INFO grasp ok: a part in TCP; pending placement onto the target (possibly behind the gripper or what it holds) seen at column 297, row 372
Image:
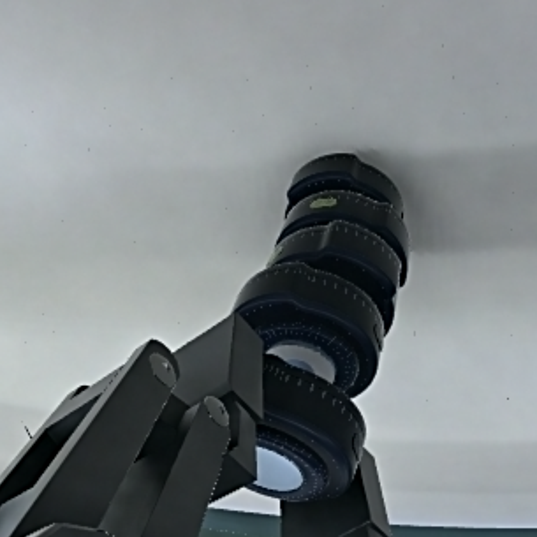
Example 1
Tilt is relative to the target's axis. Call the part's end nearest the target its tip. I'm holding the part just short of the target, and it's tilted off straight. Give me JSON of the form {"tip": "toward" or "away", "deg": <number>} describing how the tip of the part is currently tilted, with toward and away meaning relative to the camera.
{"tip": "toward", "deg": 3.7}
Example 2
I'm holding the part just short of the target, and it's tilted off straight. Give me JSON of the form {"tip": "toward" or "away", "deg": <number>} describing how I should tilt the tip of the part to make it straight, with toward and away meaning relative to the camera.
{"tip": "away", "deg": 3.7}
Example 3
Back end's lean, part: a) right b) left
b
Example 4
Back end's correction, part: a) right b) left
a
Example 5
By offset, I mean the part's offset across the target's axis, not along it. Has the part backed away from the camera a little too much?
No
